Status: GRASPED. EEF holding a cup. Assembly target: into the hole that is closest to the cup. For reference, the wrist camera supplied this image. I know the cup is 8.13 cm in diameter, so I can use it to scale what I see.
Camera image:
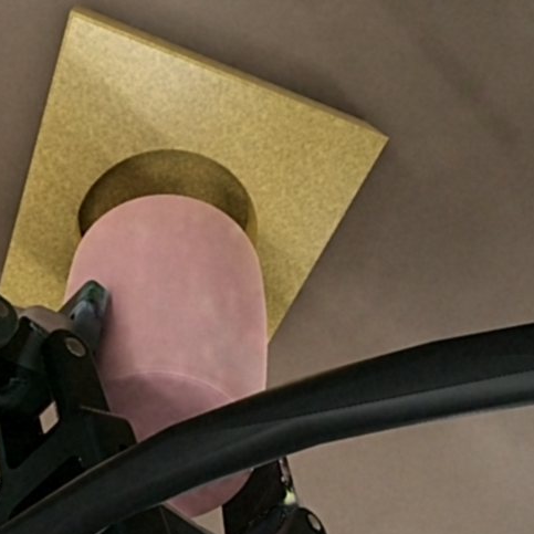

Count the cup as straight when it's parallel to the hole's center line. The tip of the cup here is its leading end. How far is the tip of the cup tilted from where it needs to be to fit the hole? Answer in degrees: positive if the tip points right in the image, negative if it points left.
+4°

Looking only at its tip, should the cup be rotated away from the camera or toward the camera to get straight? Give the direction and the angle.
Toward the camera, 6°

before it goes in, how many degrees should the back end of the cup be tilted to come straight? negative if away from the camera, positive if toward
-6°

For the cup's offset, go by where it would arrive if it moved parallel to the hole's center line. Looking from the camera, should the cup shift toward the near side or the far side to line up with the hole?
Near side

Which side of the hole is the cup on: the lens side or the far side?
the far side
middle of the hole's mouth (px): (166, 240)
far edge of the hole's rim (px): (175, 316)
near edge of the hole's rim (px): (155, 149)
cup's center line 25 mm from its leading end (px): (164, 313)
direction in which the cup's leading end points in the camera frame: [0.04, -0.46, 0.89]
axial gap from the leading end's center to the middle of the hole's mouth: 23.5 mm
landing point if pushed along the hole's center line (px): (162, 261)
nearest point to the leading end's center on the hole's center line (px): (169, 264)
